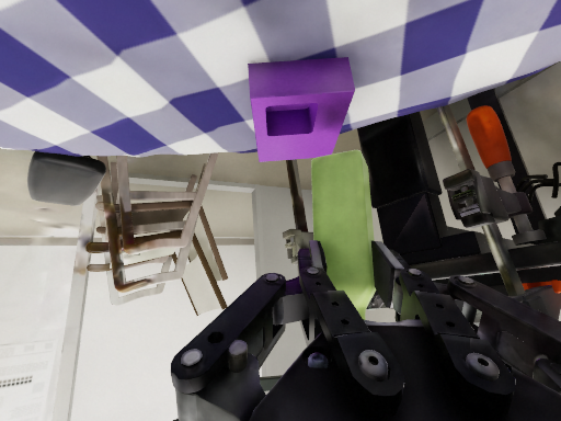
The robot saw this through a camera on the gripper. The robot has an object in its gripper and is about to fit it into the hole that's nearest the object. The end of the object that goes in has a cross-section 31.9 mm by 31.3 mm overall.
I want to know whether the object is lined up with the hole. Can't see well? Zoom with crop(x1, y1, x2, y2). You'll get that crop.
crop(160, 80, 440, 360)
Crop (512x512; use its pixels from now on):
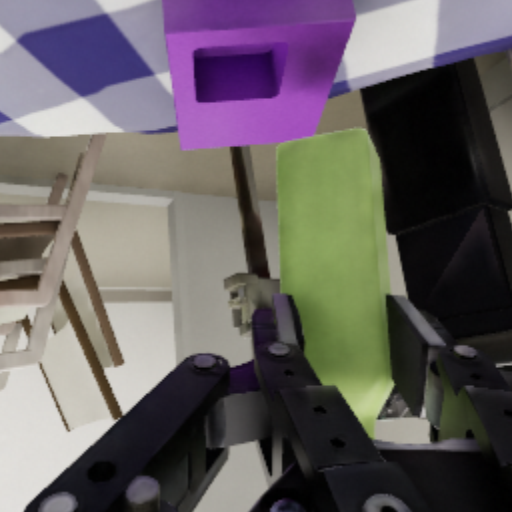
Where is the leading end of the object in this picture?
(329, 148)
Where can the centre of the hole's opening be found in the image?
(239, 75)
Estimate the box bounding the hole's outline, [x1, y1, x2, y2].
[192, 41, 290, 103]
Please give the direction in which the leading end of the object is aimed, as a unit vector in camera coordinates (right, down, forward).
[-0.01, -0.98, 0.22]
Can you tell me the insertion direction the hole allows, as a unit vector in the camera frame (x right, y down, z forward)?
[-0.09, -0.95, 0.31]
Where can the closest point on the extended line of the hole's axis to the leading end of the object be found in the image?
(248, 155)
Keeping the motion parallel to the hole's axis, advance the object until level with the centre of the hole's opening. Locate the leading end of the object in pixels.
(315, 69)
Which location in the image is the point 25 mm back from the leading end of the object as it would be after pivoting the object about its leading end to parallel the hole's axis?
(340, 212)
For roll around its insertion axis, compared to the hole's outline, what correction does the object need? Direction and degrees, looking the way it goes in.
Clockwise 27°
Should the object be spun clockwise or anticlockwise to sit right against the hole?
clockwise
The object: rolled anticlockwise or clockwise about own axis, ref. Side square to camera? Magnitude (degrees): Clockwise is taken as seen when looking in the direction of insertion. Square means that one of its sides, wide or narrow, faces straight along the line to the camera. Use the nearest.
12 degrees anticlockwise
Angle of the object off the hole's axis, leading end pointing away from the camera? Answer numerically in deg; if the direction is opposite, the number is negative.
-4
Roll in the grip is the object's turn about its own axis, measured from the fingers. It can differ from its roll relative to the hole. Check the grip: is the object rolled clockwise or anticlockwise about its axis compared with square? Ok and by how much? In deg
24 degrees anticlockwise
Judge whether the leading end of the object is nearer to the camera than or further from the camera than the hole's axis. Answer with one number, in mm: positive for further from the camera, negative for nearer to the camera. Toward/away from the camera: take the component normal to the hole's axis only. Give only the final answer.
5.8
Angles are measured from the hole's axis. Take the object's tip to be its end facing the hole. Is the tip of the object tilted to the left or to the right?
The tip is tilted to the right.
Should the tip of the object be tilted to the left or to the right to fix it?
The tip should be tilted to the left.
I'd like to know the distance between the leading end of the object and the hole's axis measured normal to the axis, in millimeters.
29.5
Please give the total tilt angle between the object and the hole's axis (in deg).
7
